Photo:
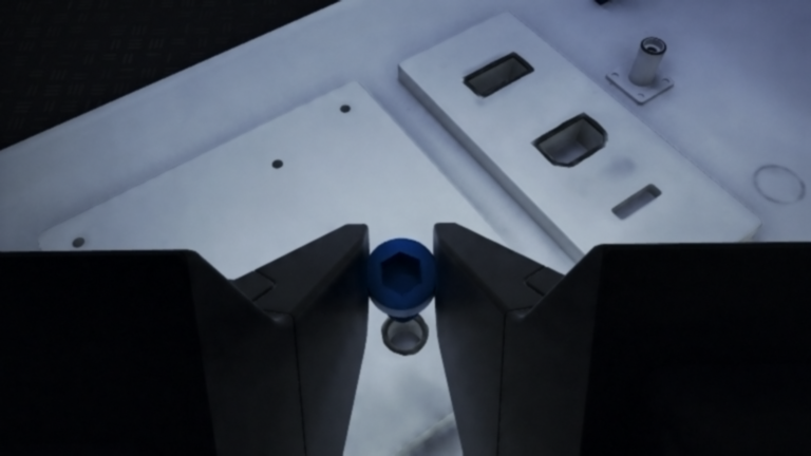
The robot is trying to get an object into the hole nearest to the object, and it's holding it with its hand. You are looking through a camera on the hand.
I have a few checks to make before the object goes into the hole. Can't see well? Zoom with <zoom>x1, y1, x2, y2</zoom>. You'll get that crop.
<zoom>280, 150, 540, 410</zoom>
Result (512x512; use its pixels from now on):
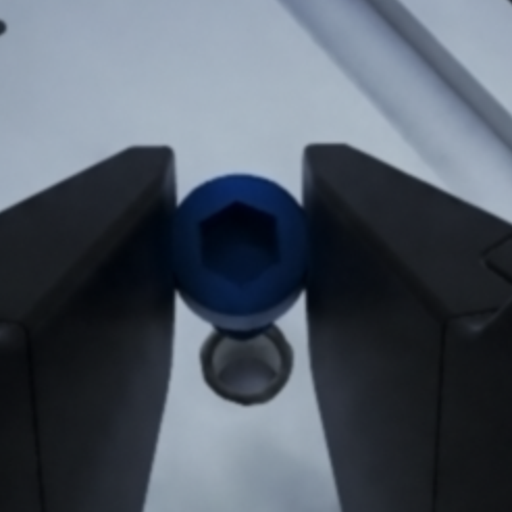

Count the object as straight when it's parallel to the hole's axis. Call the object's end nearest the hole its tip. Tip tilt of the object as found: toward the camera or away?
As found, the tip is tilted 15° away from the camera.

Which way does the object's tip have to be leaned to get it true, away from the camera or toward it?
Toward

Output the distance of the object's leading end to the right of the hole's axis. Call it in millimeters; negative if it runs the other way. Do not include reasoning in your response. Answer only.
0

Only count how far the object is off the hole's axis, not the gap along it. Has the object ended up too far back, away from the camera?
No

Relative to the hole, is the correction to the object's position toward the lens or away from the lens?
Away from the lens
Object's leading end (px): (241, 302)
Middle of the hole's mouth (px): (246, 359)
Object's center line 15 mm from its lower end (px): (240, 273)
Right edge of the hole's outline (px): (280, 358)
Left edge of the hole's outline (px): (212, 361)
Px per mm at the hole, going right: 7.6
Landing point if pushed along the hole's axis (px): (246, 404)
